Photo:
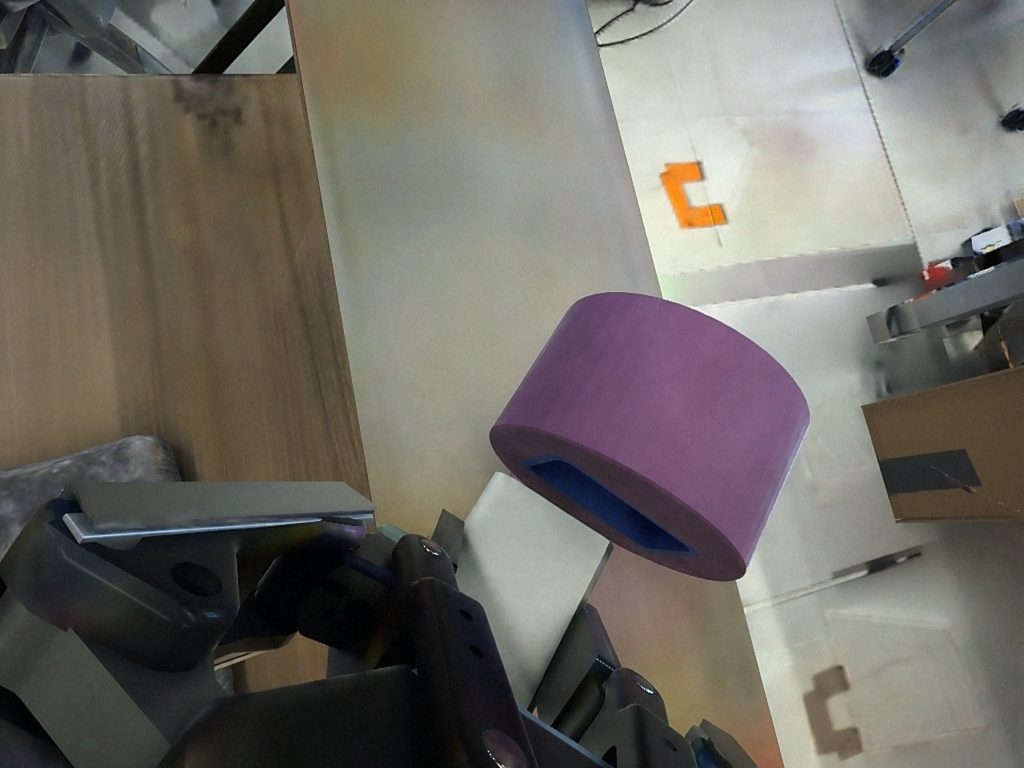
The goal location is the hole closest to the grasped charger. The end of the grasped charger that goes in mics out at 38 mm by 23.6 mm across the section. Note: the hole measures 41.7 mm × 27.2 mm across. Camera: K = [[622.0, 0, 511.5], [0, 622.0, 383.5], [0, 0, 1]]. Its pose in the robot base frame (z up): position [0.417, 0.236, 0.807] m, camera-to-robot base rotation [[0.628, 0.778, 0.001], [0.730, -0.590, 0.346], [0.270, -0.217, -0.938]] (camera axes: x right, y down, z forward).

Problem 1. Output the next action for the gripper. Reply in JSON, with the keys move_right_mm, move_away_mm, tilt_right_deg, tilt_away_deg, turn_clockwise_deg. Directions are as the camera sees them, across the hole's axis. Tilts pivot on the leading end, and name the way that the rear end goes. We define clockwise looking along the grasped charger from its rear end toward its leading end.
{"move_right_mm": 12.7, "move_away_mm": -12.8, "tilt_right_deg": -1, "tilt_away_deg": 3, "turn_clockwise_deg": 12}
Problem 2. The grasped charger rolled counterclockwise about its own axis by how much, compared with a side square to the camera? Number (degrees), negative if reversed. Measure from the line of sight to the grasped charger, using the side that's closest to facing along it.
-5.5
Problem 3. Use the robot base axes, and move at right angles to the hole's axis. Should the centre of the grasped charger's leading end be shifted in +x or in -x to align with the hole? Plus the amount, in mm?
+x, 7.9 mm
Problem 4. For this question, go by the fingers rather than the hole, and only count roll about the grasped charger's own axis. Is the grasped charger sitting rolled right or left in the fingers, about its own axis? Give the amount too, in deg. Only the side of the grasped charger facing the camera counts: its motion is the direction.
left, 7.7 degrees
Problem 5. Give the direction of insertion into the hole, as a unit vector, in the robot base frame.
[-0.29, 0.96, 0.00]
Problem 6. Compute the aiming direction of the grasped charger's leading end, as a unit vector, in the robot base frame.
[-0.29, 0.96, -0.05]
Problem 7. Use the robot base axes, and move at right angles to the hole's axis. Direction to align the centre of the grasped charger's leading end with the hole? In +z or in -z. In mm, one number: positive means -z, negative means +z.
-16.0
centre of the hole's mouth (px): [606, 507]
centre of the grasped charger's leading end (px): [549, 512]
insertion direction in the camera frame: [0.51, -0.79, 0.33]
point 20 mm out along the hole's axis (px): [569, 575]
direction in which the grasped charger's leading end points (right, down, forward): [0.50, -0.78, 0.38]
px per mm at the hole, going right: 3.9
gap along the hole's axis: 6.4 mm
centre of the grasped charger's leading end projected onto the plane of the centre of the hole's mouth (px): [560, 493]
